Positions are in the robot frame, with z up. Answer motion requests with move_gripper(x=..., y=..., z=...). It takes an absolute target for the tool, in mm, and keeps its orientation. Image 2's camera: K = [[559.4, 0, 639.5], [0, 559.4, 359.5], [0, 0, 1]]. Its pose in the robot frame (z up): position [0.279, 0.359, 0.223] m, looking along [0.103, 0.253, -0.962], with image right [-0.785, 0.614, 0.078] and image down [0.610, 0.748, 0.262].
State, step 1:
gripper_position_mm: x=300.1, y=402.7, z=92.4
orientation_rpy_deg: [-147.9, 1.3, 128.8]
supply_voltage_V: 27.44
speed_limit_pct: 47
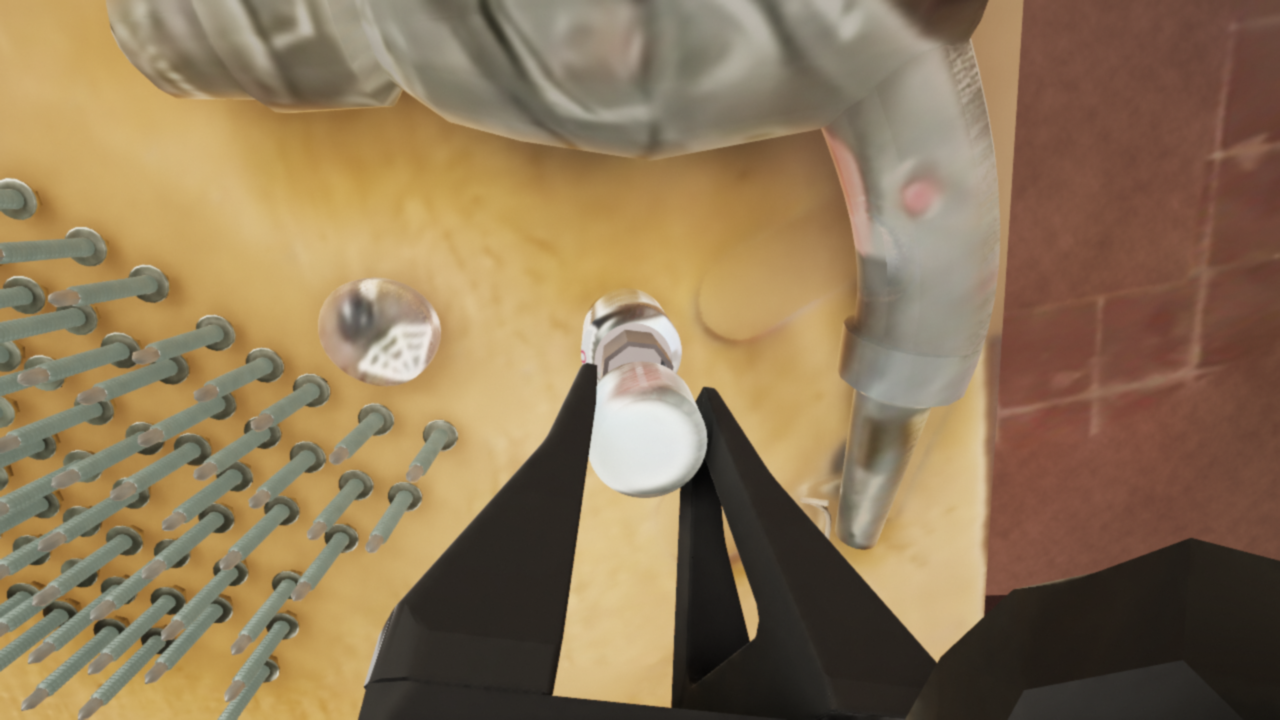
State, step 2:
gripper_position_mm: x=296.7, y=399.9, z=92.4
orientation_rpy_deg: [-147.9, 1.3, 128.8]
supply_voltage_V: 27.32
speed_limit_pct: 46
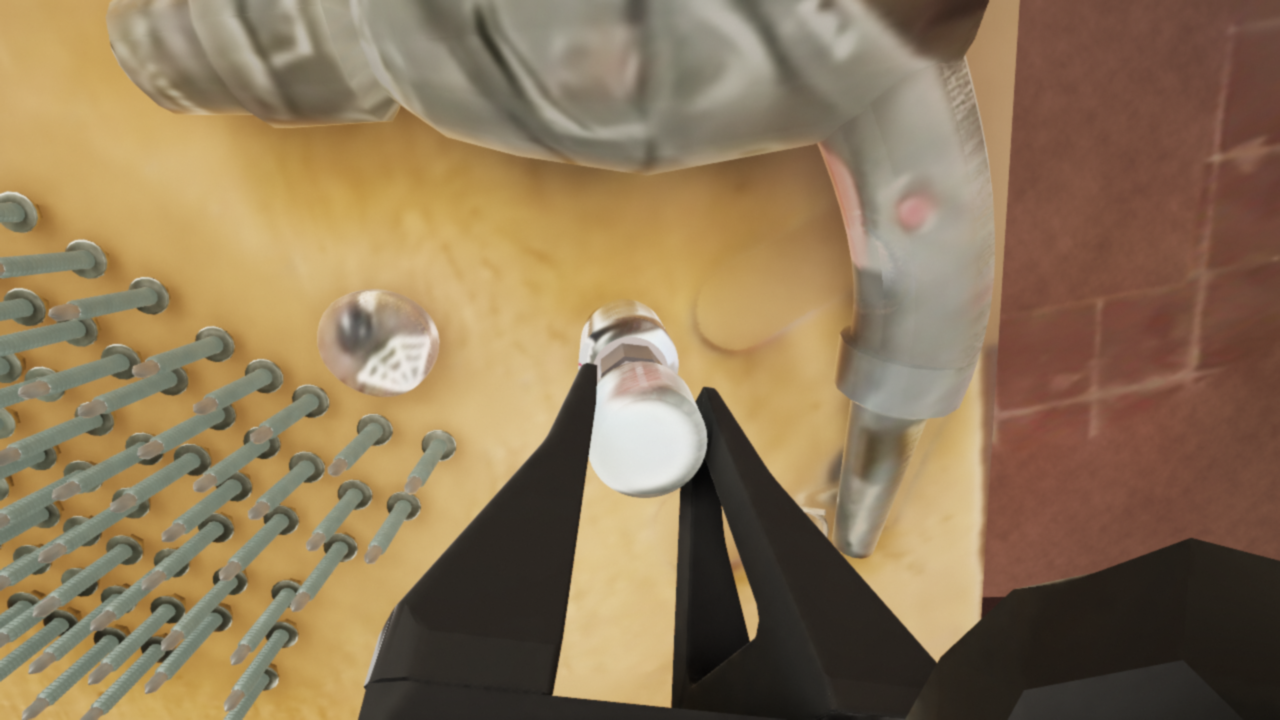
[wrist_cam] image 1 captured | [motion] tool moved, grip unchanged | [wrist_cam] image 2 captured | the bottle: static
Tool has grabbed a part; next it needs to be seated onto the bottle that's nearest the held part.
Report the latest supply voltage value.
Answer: 27.32 V
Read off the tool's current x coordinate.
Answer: 296.7
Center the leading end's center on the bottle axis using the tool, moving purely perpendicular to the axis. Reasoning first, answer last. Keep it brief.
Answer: Now at x=296.7, y=399.9, z=92.4
Move by x=1.6, y=2.3, z=0.0
x: 296.7 + 1.6 = 298.3
y: 399.9 + 2.3 = 402.2
z: 92.4 + 0.0 = 92.4
=> move_gripper(x=298.3, y=402.2, z=92.4)
